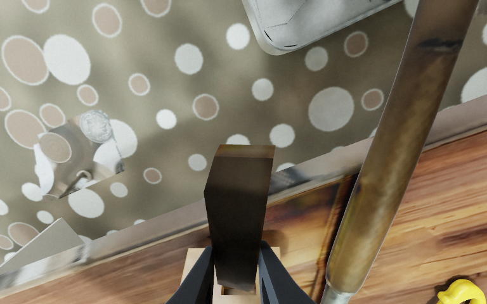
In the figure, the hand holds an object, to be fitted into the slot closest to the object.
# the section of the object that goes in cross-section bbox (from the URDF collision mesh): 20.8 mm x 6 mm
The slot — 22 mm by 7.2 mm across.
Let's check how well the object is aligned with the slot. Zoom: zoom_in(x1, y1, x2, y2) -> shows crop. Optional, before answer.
zoom_in(160, 174, 290, 304)
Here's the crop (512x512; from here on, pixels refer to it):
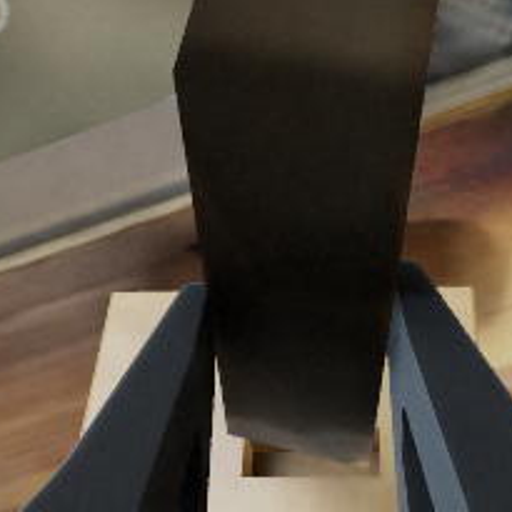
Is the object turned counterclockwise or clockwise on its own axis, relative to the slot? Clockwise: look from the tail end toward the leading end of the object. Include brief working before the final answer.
Across its leading end, its midline runs from [233, 414] to [372, 446]
Matched to the slot, that would run from [231, 427] to [373, 432]
So it's rolled about 10° clockwise
Answer: Clockwise
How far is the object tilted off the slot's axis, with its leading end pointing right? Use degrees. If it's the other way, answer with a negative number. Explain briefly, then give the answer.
Leading end at [302, 430]
50 mm back along its center line: [304, 245]
If it were straight, that would be at [259, 245]
The difference has a component of 43.6 px right
At about 9.25 px/mm, that's 43.6 / 9.25 = 4.7 mm
Its tail end leans asin(4.7 / 50) = 5° that way, so its leading end points left
Answer: -5
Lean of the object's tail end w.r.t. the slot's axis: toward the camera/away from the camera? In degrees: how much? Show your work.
If it were straight, the object would be seen about 21° from end-on
It's seen about 20° from end-on
Its tail end leans 21 - 20 = 1° toward the camera, so its leading end points away from the camera
Answer: 1° toward
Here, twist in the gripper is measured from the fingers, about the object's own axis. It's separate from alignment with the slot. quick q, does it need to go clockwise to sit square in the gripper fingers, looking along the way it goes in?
no
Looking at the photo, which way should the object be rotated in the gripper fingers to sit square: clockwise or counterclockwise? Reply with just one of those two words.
counterclockwise
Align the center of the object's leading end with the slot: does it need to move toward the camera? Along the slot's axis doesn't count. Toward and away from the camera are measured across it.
No
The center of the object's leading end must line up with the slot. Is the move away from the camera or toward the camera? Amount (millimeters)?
3.2 mm away
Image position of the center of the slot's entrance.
[311, 451]
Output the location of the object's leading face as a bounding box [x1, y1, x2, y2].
[227, 393, 375, 469]
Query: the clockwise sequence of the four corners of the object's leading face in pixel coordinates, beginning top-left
[239, 393], [375, 424], [369, 469], [227, 436]
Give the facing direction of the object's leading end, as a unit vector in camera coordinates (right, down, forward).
[-0.02, 0.78, 0.63]
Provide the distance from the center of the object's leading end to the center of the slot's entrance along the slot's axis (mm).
16.9
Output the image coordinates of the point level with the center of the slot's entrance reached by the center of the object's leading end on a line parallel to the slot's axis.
[312, 473]
